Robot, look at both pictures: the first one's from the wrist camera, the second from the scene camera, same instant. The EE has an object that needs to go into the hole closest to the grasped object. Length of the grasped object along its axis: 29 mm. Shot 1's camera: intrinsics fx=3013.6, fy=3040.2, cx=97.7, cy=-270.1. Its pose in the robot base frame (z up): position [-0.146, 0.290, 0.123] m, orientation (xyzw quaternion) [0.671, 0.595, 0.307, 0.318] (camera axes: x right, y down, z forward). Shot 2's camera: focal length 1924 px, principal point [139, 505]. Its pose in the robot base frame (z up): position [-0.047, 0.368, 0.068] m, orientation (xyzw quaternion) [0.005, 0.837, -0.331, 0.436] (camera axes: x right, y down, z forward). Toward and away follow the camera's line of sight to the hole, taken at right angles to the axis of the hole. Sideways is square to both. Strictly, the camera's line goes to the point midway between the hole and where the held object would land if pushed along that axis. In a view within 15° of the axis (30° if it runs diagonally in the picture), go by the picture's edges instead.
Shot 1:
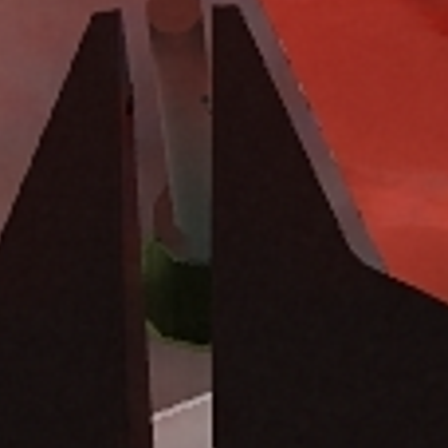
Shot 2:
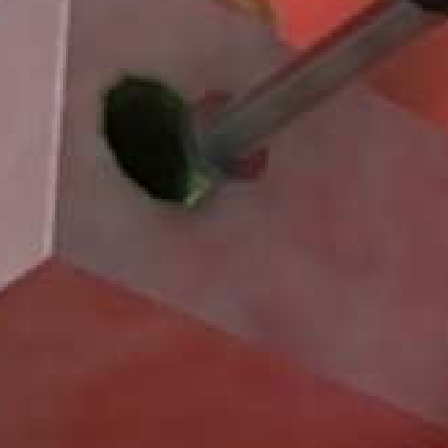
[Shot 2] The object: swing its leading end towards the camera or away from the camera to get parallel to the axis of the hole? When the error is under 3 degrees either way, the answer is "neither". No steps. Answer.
neither
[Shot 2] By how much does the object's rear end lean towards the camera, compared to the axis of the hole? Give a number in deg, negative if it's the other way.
1.5
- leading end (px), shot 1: [201, 232]
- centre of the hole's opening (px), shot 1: [199, 282]
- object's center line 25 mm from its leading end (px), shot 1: [177, 40]
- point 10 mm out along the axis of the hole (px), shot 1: [187, 209]
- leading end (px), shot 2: [206, 151]
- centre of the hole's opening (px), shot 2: [158, 140]
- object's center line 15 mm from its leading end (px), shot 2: [369, 39]
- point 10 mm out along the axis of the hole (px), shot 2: [262, 67]
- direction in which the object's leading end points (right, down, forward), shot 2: [-0.60, 0.30, 0.75]
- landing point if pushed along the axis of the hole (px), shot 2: [183, 167]
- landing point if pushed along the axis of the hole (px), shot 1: [204, 249]
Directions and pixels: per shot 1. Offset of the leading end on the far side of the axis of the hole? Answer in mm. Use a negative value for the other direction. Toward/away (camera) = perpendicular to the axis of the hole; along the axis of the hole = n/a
2.3
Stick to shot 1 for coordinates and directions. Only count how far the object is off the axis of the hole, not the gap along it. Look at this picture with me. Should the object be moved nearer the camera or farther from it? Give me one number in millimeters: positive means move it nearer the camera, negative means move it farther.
+2.3 mm
